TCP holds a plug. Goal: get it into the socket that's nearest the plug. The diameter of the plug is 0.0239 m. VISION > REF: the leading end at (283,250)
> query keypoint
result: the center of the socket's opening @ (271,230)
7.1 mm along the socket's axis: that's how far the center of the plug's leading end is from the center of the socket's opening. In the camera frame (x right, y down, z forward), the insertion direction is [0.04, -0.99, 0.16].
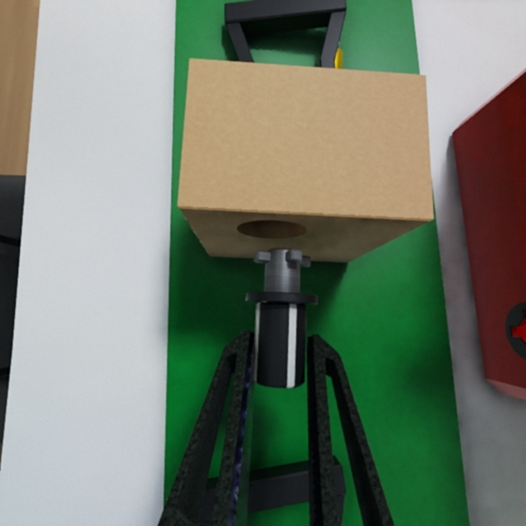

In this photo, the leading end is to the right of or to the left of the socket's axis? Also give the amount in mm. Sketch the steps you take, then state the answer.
Leading end at (283,250), socket at (271,230)
Gap along the axis ≈ 7.1 mm
Pushed straight in, it lands at (283,230)
Its miss has a component of 12.0 px to the right
Scale that way ≈ 2.85 px/mm
Offset = 12.0 / 2.85 = 4.2 mm
Answer: 4.2 mm right
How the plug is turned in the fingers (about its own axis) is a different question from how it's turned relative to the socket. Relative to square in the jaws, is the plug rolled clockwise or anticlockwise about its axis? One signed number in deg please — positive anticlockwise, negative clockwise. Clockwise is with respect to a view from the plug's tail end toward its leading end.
16
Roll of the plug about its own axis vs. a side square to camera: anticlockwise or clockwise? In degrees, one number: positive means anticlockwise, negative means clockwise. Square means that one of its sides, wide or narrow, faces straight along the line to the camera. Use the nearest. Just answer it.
19
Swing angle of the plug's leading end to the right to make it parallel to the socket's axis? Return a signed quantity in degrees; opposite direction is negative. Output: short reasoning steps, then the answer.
Leading end at (283,250)
30 mm back along its center line: (280,338)
If it were straight, that would be at (280,338)
The difference has a component of 0.7 px to the left
At about 3.01 px/mm, that's 0.7 / 3.01 = 0.2 mm
Its tail end leans asin(0.2 / 30) = 0° that way
Answer: 0
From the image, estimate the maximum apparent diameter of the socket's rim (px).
71
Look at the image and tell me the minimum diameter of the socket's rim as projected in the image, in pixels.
19
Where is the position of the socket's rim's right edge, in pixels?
(307,231)
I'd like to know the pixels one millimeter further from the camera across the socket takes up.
0.7
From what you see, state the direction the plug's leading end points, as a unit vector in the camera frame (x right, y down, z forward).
[0.04, -0.99, 0.15]
